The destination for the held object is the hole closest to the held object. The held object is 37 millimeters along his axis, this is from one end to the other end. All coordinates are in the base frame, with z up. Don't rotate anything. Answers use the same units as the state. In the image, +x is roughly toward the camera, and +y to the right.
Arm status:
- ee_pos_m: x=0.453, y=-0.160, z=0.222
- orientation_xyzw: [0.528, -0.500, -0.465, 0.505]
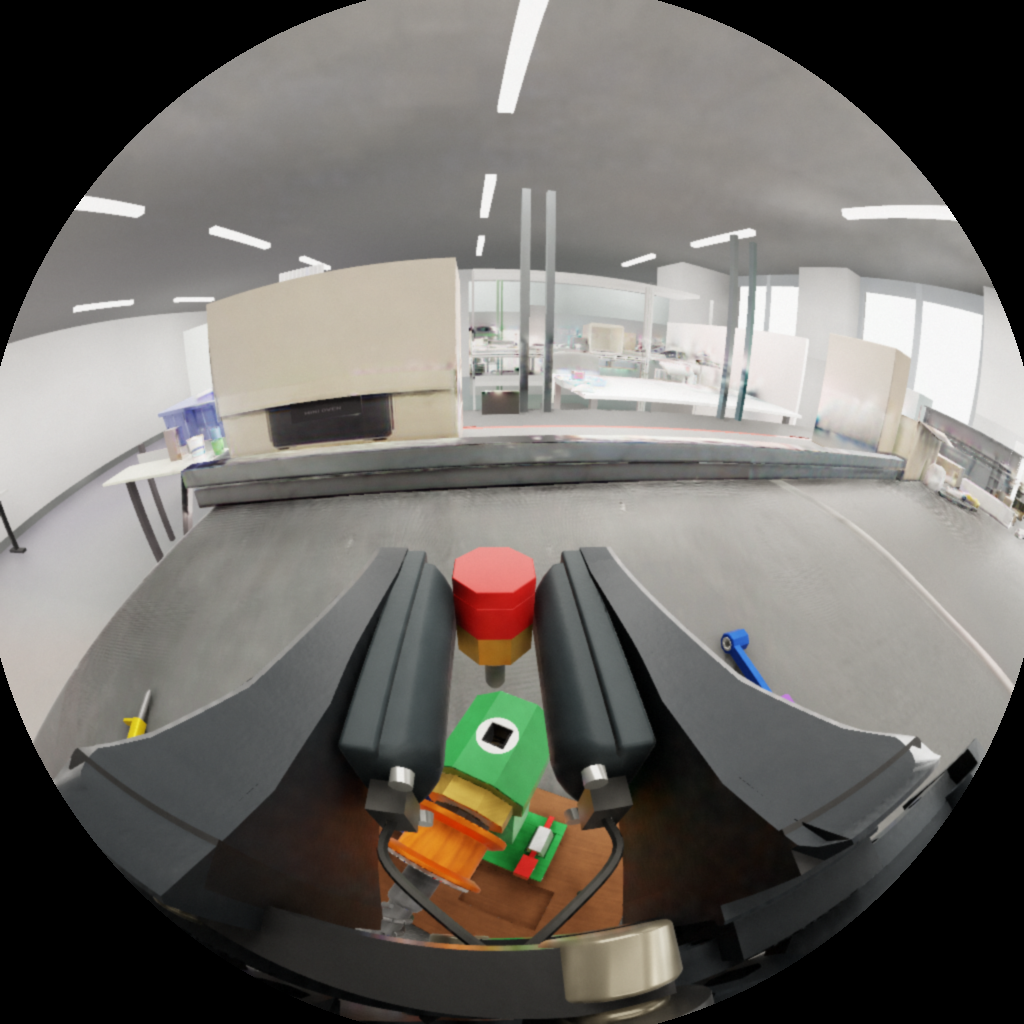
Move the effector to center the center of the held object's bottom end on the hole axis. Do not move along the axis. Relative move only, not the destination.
x=0.003, y=0.000, z=0.000

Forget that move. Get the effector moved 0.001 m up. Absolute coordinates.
x=0.453, y=-0.160, z=0.223
